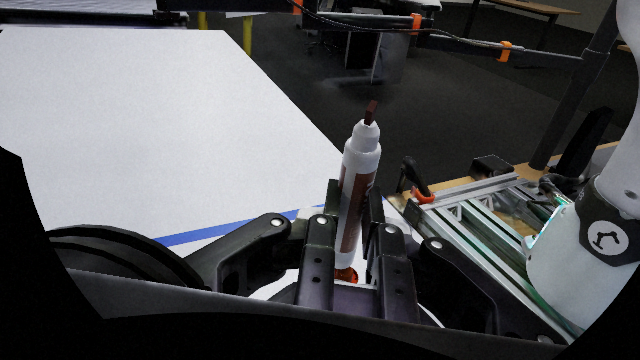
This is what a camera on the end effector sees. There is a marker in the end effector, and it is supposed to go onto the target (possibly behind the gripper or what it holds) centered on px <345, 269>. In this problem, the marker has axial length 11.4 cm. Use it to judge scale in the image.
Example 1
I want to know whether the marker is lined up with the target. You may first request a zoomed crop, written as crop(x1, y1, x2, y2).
crop(280, 190, 390, 300)
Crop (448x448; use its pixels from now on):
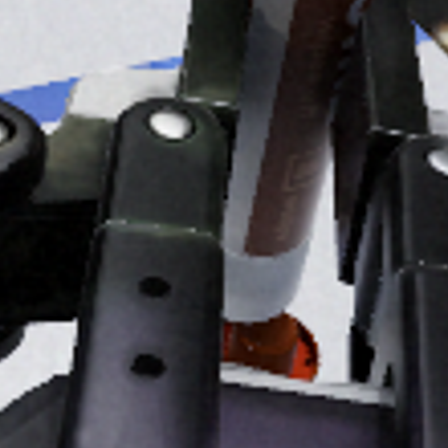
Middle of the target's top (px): (267, 325)
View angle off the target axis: 42.9 degrees
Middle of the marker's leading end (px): (243, 273)
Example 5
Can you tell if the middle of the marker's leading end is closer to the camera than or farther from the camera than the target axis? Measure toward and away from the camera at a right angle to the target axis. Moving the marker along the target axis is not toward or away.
Farther
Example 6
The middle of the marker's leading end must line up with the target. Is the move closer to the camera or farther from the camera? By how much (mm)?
Closer, 5.7 mm
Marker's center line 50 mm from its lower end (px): (288, 60)
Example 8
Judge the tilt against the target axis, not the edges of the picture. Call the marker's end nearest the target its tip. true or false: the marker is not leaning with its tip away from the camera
false
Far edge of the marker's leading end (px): (253, 227)
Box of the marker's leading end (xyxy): [186, 225, 299, 323]
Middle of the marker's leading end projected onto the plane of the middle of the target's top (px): (239, 290)
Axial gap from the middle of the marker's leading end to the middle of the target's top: 4.0 mm
